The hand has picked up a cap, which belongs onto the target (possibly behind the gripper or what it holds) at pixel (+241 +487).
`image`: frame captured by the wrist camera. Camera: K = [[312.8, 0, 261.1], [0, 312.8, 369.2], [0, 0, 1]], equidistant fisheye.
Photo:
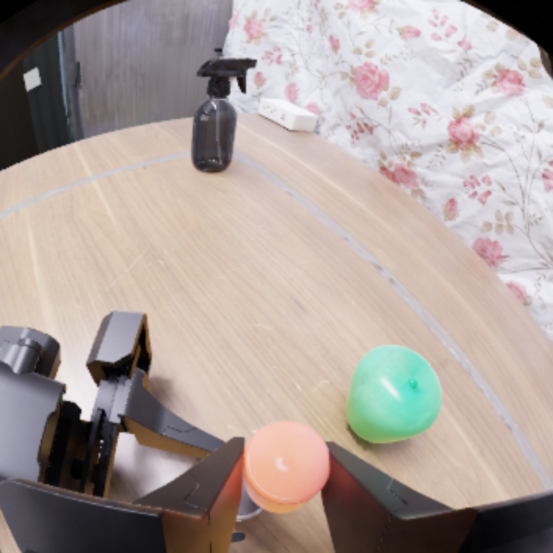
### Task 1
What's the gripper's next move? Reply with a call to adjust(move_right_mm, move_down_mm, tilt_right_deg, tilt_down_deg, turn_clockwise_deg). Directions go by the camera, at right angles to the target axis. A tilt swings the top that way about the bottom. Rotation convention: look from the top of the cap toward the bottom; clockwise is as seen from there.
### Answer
adjust(-13.6, 2.9, 8, 3, 0)
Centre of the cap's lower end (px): [280, 477]
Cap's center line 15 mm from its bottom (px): [284, 468]
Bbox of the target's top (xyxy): [210, 458, 271, 517]
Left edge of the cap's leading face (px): [244, 477]
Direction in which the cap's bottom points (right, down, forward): [-0.03, 0.53, 0.85]
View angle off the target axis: 9°
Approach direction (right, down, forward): [-0.16, 0.47, 0.87]
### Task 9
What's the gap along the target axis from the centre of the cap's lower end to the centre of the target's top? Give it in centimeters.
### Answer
Unclear when looking along the axis: roughly 0.5 to 1.8 cm. A side view would help.
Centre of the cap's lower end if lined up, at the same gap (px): [244, 484]
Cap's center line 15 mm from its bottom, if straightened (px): [290, 470]
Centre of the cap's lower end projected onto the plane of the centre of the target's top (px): [275, 481]
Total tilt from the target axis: 8°
